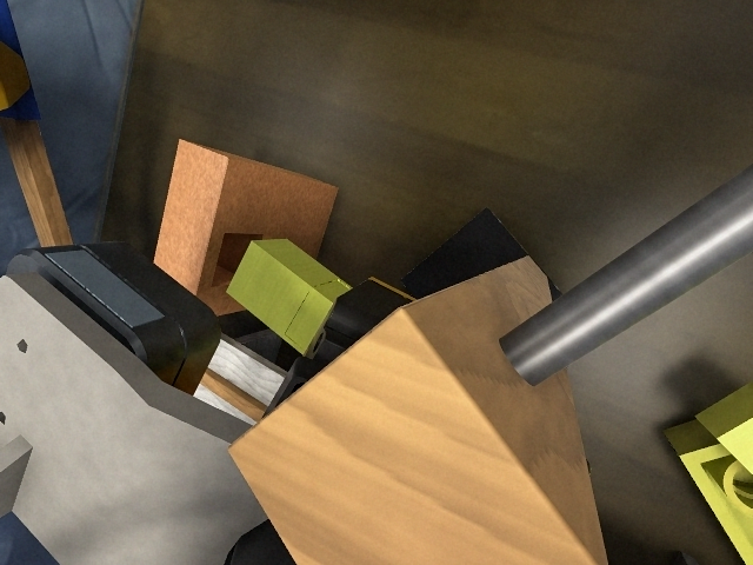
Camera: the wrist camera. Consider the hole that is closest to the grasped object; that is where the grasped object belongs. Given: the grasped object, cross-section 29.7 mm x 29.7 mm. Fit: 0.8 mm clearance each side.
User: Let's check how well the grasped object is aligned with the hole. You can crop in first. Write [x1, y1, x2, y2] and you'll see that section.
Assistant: [100, 160, 380, 440]
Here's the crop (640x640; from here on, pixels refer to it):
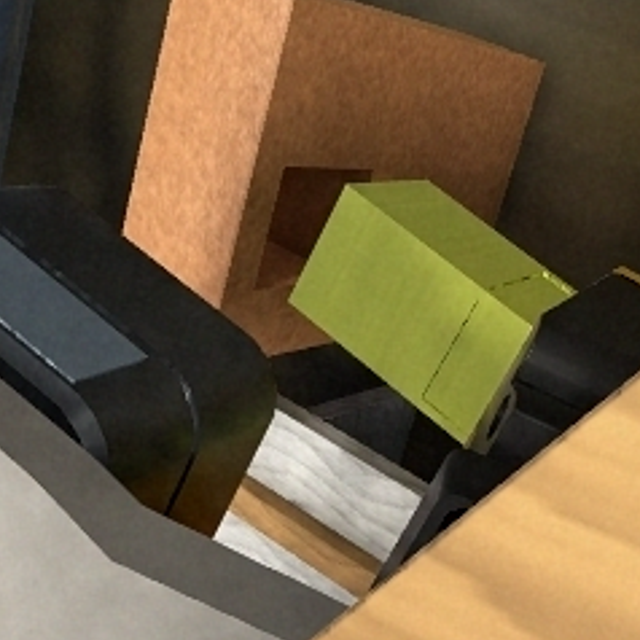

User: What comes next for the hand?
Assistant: Tilt the grasped object's tail end 11 degrees toward the top of the picture and 8 degrees to the near side, pivoting on its leading end. Shift the grasped object 2 mm toward the bottom of the picture and 18 mm to the far side. Then push it straight in.

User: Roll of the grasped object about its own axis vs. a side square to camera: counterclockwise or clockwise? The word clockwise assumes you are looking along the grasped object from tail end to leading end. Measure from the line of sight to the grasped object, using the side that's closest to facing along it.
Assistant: counterclockwise

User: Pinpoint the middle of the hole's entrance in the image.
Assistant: (316, 227)

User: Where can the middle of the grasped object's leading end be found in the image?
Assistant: (360, 237)

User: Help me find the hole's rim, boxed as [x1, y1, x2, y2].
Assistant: [253, 166, 373, 290]

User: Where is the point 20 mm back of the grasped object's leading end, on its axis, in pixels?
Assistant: (427, 289)

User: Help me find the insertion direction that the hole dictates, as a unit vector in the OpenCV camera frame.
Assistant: [-0.86, -0.39, 0.33]

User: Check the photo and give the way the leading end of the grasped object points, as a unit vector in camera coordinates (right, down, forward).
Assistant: [-0.79, -0.58, 0.21]

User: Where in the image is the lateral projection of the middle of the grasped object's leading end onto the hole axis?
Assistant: (397, 267)

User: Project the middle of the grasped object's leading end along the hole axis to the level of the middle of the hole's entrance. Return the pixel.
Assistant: (274, 195)

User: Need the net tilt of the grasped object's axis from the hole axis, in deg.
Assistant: 14 degrees
